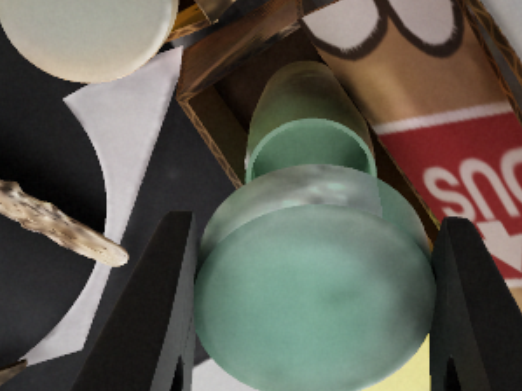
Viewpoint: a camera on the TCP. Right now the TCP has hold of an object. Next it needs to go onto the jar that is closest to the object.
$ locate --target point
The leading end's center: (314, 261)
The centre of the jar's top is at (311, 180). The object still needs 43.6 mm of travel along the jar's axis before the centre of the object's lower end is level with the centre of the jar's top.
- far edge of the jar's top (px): (315, 239)
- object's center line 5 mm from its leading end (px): (315, 287)
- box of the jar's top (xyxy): [245, 118, 376, 239]
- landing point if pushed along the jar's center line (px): (306, 141)
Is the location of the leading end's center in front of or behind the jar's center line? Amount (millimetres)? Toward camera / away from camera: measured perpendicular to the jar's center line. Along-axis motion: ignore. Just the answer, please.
in front, 8.0 mm
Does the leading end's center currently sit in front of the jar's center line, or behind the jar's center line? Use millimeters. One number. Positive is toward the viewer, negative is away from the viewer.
8.0
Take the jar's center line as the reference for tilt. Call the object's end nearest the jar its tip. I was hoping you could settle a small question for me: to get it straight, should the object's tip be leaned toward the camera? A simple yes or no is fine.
No
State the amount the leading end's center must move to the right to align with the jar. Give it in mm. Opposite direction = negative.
0.4
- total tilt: 8°
